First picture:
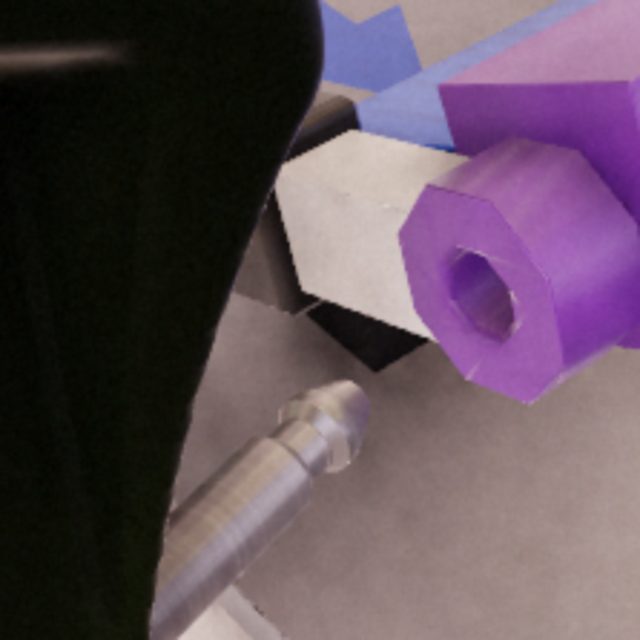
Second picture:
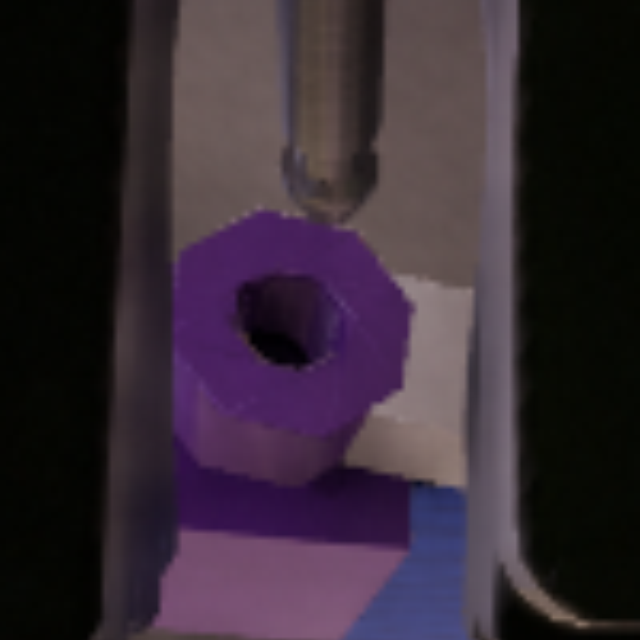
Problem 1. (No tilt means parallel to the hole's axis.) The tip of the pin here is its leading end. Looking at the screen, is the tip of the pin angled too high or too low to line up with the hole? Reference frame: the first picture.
Too high
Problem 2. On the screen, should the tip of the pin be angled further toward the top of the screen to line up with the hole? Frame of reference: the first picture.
No
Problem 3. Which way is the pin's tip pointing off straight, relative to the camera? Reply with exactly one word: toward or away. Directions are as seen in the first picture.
away
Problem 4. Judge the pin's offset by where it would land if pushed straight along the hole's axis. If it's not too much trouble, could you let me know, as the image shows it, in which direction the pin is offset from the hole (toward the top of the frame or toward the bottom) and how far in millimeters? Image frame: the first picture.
Toward the bottom of the frame, 1.7 mm
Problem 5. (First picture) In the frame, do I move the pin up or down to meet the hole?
up
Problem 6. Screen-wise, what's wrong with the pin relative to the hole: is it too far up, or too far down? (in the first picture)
It's too far down on the screen.
